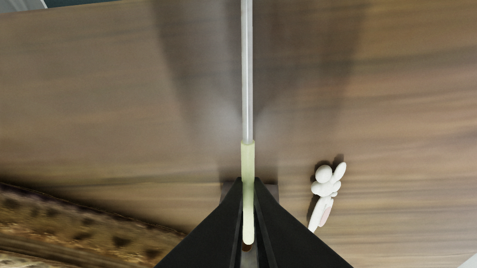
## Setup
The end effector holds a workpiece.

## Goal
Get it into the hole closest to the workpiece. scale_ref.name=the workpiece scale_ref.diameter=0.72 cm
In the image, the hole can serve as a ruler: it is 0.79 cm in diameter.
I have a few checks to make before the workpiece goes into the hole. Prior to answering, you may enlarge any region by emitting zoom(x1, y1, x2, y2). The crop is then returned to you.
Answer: zoom(210, 168, 310, 268)
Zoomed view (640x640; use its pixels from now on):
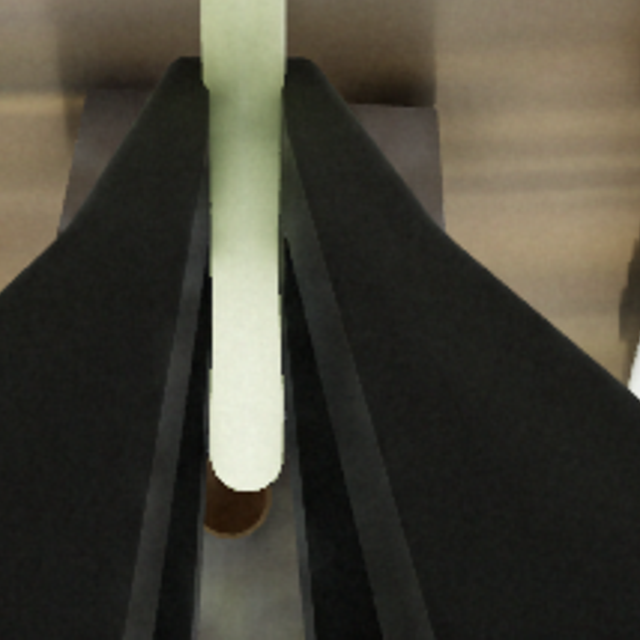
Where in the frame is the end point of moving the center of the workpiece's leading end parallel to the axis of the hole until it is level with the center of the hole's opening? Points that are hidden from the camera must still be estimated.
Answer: [246, 496]
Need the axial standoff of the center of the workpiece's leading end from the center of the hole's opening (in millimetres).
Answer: 6
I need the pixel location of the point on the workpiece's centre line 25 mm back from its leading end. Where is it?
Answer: [245, 315]
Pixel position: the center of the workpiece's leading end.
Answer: [246, 467]
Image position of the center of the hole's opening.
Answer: [229, 494]
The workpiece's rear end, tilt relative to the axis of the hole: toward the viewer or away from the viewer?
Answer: away
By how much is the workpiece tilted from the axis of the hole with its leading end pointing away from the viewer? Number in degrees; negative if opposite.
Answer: -4
